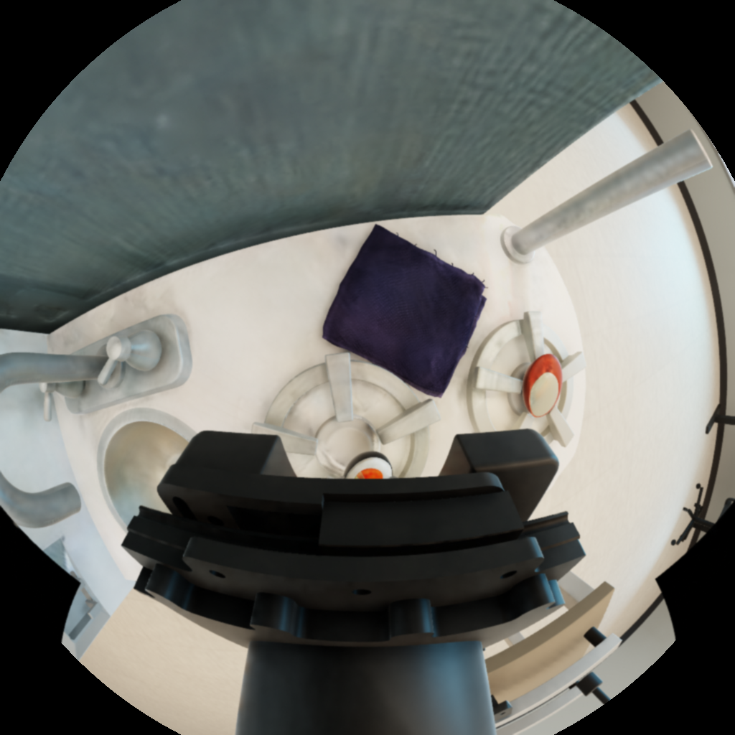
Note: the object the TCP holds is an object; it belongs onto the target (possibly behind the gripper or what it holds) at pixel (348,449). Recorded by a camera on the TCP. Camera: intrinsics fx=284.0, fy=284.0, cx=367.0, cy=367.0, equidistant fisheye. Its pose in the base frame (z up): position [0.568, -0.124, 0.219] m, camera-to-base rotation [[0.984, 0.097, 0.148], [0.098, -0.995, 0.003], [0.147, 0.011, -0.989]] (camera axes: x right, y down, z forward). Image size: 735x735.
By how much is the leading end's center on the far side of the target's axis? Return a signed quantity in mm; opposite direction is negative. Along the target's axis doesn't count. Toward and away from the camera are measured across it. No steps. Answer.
11.3

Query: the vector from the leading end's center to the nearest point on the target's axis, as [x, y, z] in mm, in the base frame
[-10.0, 8.0, 0.0]

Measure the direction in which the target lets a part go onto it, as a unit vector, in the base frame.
[0.00, 0.00, -1.00]

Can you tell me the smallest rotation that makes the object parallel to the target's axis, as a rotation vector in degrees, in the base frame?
[10, 4, 0]

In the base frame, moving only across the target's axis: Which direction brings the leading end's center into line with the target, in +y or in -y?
+y

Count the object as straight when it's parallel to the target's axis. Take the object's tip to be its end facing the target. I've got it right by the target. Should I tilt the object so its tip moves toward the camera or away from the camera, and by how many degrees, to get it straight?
Tip toward the camera, 10°

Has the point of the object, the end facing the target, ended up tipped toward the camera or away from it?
Away from it

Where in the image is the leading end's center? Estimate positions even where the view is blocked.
(366, 475)

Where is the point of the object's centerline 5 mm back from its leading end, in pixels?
(367, 476)

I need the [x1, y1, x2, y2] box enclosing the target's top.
[324, 426, 372, 471]

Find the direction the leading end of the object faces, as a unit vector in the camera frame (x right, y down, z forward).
[-0.09, 0.16, 0.98]

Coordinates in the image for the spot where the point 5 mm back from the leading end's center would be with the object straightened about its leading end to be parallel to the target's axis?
(367, 478)

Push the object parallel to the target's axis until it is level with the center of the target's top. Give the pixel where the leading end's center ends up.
(360, 460)
